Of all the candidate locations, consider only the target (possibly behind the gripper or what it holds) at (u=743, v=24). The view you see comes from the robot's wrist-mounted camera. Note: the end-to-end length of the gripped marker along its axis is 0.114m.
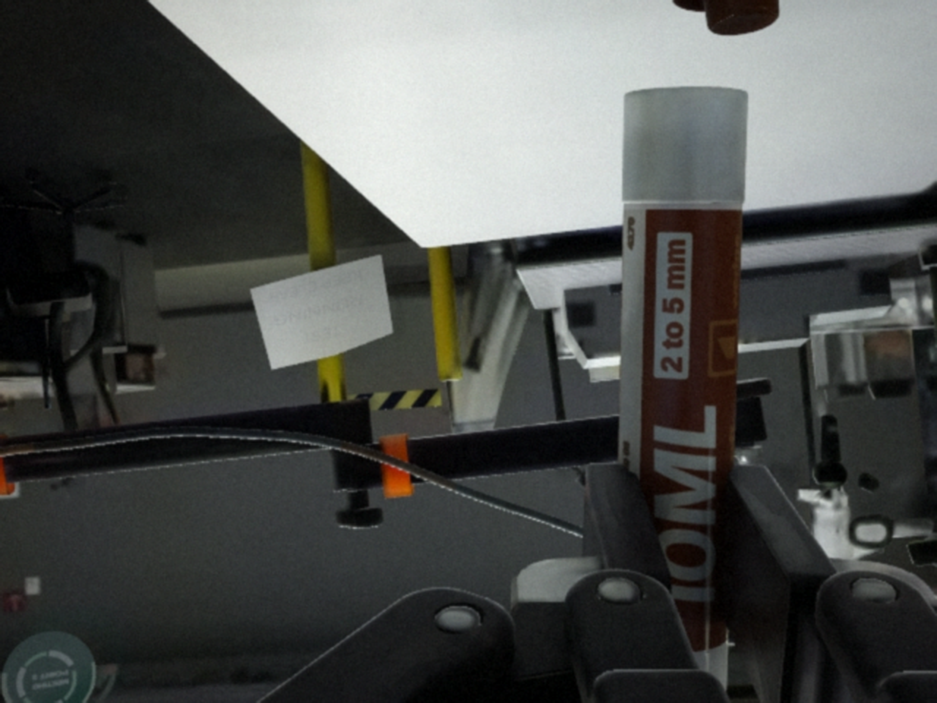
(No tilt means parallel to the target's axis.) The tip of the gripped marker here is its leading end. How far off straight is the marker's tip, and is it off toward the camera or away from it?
8°, toward the camera

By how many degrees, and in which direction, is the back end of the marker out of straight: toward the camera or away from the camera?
8°, away from the camera

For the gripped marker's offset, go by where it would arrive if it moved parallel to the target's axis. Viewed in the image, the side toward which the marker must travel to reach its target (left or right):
Right

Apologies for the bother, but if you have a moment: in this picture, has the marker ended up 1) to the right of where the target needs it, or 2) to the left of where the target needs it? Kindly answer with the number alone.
2

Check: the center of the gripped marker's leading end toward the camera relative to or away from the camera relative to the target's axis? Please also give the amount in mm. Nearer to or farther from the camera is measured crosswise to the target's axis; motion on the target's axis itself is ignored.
3 mm away

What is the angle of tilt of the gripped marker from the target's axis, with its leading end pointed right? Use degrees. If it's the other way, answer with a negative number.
8

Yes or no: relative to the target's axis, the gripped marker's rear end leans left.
Yes
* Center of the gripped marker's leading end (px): [685, 93]
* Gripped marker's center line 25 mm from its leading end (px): [680, 264]
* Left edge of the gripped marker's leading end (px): [624, 94]
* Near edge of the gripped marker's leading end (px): [681, 86]
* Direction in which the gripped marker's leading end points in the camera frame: [0.00, -0.99, -0.12]
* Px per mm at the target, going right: 7.4
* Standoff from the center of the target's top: 7 mm
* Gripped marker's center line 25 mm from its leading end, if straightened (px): [704, 262]
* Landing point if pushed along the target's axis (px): [679, 43]
